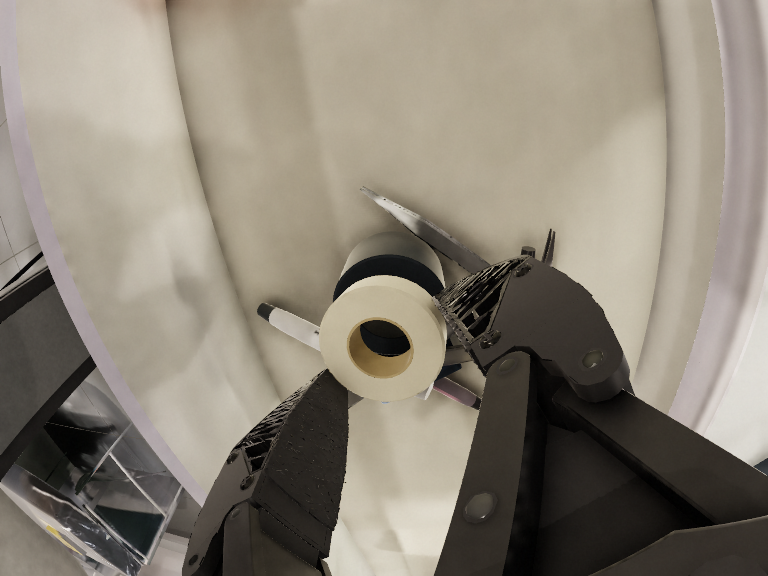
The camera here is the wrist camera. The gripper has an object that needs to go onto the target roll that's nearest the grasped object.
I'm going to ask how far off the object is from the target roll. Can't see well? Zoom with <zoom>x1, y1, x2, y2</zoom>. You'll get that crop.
<zoom>280, 180, 530, 430</zoom>
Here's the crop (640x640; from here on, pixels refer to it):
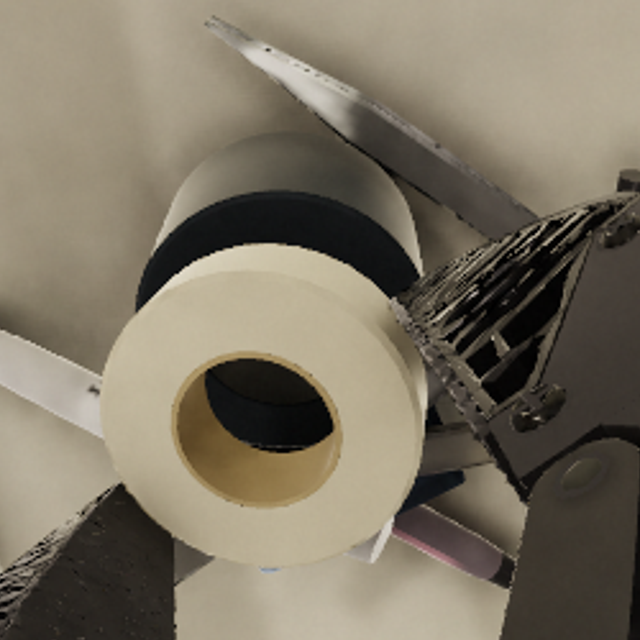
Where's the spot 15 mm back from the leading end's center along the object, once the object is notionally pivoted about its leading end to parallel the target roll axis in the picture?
(269, 445)
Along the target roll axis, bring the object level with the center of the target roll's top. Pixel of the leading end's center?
(283, 315)
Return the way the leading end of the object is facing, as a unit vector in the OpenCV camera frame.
[0.19, -0.28, 0.94]
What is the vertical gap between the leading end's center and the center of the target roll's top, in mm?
24 mm
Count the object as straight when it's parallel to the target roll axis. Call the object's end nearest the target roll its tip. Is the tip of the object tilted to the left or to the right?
The tip is tilted to the right.
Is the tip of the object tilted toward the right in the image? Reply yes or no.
yes
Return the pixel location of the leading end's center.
(275, 388)
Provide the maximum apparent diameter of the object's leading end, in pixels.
299 px
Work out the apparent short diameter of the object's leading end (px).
269 px
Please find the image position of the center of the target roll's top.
(280, 332)
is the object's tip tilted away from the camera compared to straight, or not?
yes
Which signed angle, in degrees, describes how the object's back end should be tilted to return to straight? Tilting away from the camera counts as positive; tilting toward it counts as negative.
+9.1°
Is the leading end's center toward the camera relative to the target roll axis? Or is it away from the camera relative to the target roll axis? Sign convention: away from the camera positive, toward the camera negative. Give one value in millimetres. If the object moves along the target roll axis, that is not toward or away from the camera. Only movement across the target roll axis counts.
-3
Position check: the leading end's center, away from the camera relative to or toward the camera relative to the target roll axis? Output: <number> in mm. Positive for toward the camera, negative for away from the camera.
3
